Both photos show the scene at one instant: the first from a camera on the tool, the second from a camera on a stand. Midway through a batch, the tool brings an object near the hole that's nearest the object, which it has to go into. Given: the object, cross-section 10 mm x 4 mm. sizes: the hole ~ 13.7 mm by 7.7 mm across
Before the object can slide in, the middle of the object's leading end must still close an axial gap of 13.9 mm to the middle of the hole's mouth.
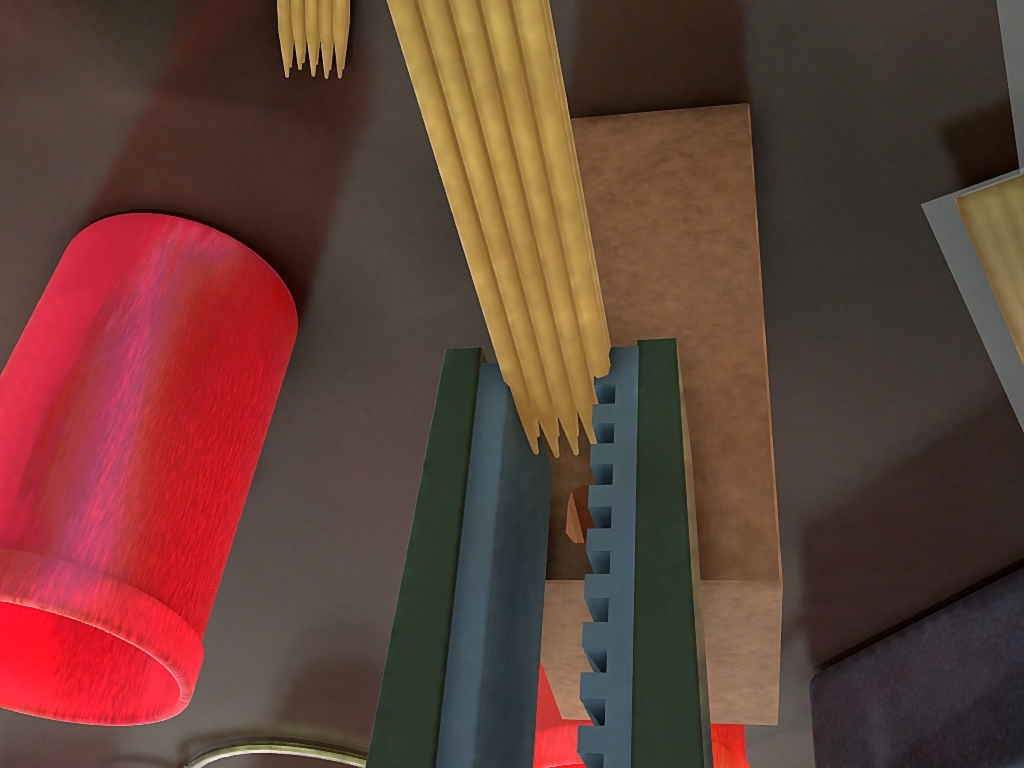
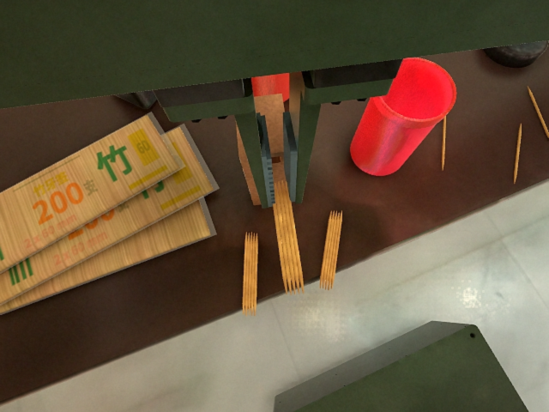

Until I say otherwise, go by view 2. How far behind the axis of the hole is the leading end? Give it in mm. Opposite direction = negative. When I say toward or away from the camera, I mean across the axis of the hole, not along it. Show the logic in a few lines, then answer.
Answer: View 2: leading end at (278, 181), hole at (269, 160)
View 1: leading end at (577, 448), hole at (627, 513)
Let g be the gap along the axis, d the offset away from view 2's camera, and s the offset to the right in view 2
s ≈ 3.8 mm
In view 2 it looks 11.9 mm out along the axis: 0.88 g + 0.47 d - 0.01 s = 11.9
In view 1 it looks 7.3 mm out along the axis: 0.54 g + 0.83 d + 0.13 s = 7.3
Solving: g = 14.1 mm, d = -1.0 mm
=> -1.0
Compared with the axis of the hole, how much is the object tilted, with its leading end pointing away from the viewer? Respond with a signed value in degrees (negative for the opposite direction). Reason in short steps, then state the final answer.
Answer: If it were straight, the object would be seen about 66° from end-on
It's seen about 66° from end-on
Its rear end leans 66 - 66 = 0°
=> 0
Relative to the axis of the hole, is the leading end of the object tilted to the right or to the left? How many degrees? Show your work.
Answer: Leading end at (278, 181)
50 mm back along its center line: (291, 272)
If it were straight, that would be at (290, 272)
The difference has a component of 0.9 px to the right
At about 1.99 px/mm, that's 0.9 / 1.99 = 0.5 mm
Its rear end leans asin(0.5 / 50) = 1° that way, so its leading end points to the left
=> 1 degree left
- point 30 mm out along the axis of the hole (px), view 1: (596, 334)
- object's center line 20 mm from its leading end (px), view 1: (545, 315)
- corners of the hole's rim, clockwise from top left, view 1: (569, 485), (689, 483), (689, 542), (564, 543)
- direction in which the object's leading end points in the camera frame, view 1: [0.19, 0.63, 0.76]
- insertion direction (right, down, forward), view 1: [0.18, 0.63, 0.76]
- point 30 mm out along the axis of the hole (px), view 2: (275, 210)
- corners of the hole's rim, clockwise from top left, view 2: (256, 159), (280, 156), (281, 162), (257, 165)
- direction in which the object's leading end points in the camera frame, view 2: [-0.13, -0.94, 0.33]
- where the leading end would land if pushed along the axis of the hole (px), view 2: (275, 159)
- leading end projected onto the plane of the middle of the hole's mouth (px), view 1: (593, 520)
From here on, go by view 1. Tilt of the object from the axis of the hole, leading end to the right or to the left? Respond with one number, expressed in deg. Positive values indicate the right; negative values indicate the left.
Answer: +1
